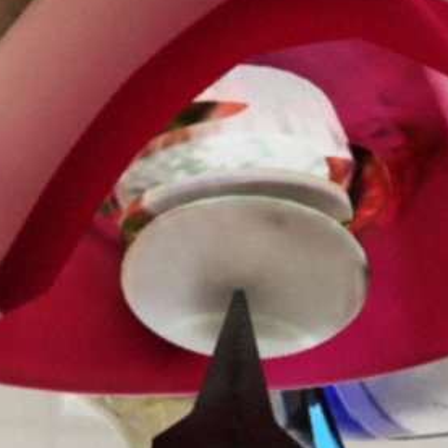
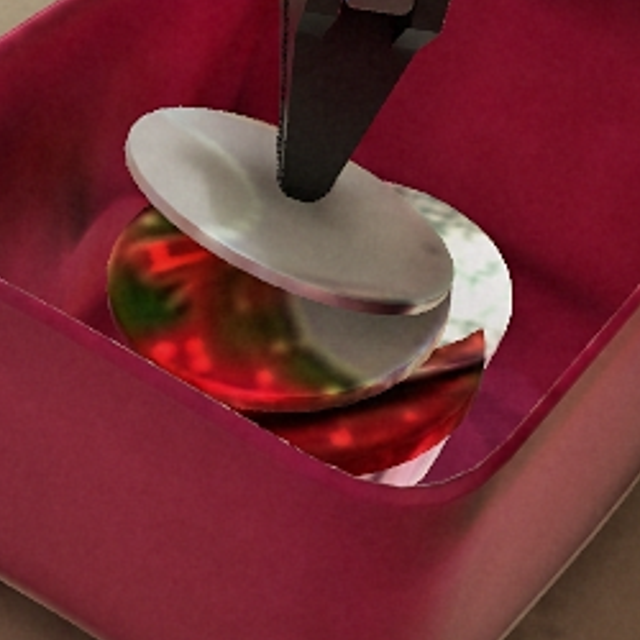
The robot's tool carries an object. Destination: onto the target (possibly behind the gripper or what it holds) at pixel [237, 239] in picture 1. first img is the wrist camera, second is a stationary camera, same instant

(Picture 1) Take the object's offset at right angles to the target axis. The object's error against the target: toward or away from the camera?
Toward
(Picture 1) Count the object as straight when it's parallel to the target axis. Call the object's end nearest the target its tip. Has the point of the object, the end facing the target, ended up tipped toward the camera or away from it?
Away from it
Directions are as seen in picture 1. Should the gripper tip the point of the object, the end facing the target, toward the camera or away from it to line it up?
Toward the camera
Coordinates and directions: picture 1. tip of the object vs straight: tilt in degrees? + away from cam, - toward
+25°
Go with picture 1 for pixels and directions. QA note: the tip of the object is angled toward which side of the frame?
Right
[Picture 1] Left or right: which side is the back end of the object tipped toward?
Left
